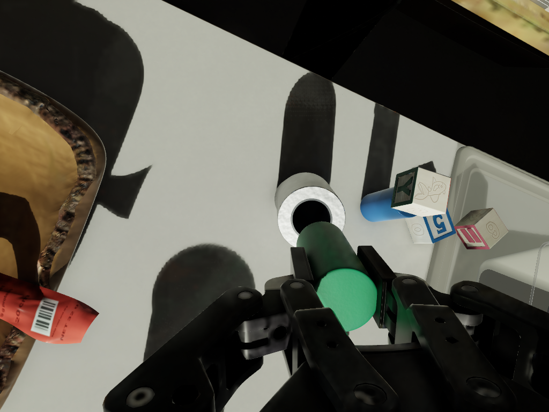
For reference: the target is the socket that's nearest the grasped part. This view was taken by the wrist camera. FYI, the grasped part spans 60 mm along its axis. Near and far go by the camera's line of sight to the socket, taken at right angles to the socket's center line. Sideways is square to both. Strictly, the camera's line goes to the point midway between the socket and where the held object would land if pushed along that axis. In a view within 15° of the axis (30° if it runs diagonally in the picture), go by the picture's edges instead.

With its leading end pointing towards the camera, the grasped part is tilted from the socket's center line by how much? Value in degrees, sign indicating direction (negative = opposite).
-0.9

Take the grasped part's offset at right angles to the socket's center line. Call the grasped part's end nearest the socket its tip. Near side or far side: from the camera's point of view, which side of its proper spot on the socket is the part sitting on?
Near side

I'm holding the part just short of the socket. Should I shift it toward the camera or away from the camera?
I should shift it away from the camera.
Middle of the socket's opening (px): (311, 219)
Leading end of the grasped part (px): (321, 245)
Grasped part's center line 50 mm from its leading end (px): (338, 286)
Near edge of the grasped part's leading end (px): (312, 222)
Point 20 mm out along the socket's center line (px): (314, 228)
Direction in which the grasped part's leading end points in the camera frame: [-0.02, -0.25, 0.97]
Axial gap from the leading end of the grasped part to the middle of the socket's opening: 70.4 mm
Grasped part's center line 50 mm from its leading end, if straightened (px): (336, 289)
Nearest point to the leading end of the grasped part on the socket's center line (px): (324, 256)
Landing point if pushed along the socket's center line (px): (308, 210)
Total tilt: 1.4 deg
